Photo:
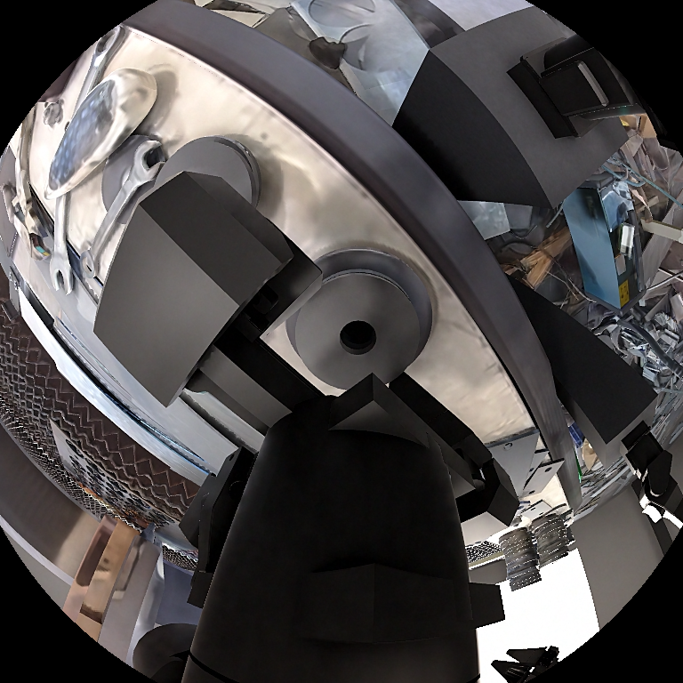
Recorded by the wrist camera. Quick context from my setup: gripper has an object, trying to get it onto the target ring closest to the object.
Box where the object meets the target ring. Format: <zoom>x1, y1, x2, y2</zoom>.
<zoom>240, 180, 460, 400</zoom>
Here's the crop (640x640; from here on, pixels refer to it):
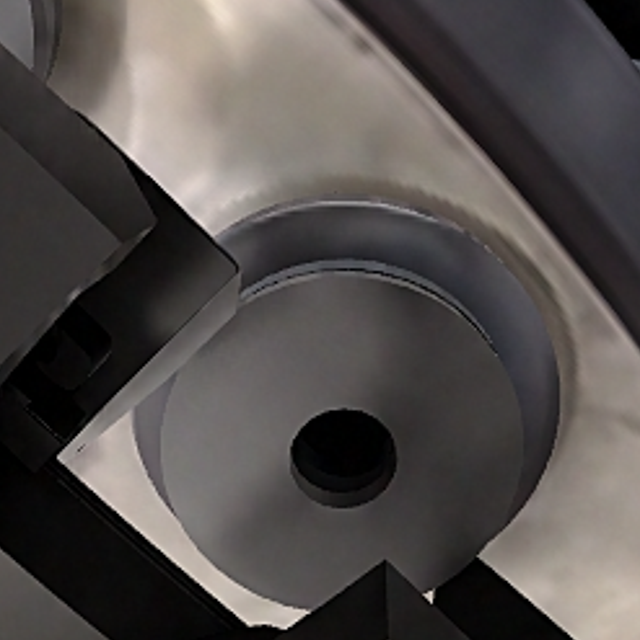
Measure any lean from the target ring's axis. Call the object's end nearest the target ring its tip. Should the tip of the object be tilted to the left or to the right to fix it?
The tip should be tilted to the right.
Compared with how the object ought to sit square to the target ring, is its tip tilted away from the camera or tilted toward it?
Away from the camera
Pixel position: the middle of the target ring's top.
(344, 433)
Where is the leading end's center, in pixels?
(342, 446)
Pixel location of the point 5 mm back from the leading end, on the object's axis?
(343, 455)
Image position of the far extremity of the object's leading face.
(341, 595)
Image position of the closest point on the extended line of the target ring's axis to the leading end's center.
(344, 448)
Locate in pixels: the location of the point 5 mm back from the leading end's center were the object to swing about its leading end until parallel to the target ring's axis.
(342, 457)
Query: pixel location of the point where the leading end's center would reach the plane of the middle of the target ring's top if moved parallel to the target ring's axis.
(342, 432)
